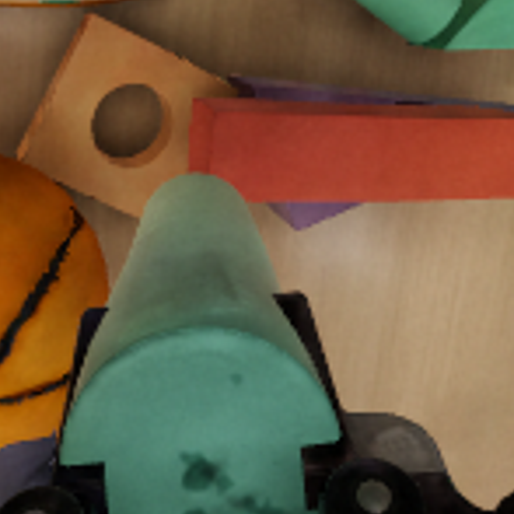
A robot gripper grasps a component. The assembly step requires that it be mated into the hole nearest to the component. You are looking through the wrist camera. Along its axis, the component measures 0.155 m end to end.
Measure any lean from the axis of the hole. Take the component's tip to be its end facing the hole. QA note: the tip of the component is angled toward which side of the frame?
Right
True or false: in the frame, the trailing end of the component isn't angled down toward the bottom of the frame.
True
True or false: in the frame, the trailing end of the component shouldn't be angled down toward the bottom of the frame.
False
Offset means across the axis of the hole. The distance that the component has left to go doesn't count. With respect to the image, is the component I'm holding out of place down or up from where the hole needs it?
down
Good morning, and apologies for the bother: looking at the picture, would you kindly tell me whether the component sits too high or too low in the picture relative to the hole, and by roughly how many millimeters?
Too low, by 17 mm
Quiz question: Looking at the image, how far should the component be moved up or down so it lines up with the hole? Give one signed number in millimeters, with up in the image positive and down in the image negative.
+17 mm
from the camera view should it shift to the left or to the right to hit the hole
to the left
